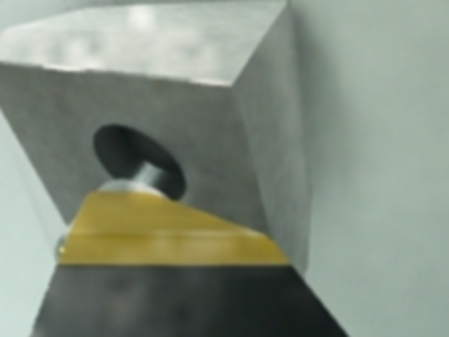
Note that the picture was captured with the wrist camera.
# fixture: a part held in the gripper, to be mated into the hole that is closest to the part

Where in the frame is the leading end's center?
(144, 219)
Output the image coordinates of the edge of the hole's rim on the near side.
(153, 139)
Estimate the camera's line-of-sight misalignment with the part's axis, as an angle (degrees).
55
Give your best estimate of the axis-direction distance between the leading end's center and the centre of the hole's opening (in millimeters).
14.2
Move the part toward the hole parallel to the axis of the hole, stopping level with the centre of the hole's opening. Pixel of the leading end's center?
(171, 178)
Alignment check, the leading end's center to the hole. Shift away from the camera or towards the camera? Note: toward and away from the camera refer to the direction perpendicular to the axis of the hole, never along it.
Away
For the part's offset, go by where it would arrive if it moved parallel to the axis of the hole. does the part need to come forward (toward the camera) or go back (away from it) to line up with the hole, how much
back, 4.4 mm
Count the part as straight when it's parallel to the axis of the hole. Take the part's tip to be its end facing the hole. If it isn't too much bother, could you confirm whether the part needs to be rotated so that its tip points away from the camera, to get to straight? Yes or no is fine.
No
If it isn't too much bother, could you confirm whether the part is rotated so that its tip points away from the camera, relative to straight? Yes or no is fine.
Yes
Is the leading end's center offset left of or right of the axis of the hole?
Right
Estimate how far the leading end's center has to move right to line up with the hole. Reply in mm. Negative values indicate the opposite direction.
-9.4
